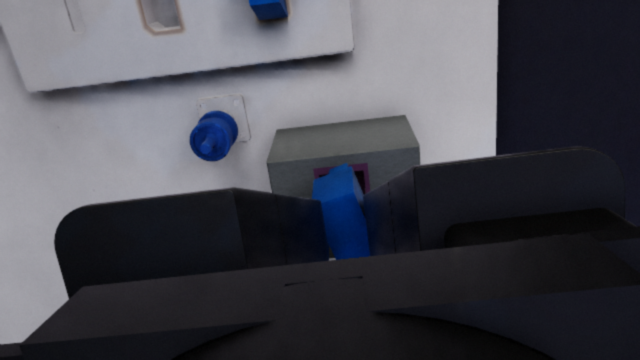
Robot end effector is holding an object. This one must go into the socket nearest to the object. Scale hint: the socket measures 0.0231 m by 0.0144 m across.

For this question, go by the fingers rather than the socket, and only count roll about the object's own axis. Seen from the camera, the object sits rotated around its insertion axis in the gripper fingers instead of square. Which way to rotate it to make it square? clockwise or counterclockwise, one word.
clockwise
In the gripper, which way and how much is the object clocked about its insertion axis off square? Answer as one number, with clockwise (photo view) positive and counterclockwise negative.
-14.3°
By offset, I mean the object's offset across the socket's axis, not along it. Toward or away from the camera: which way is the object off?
Toward the camera
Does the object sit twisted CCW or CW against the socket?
It sits twisted 15.1° CCW.
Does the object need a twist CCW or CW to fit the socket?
It needs a 15.1° twist CW.
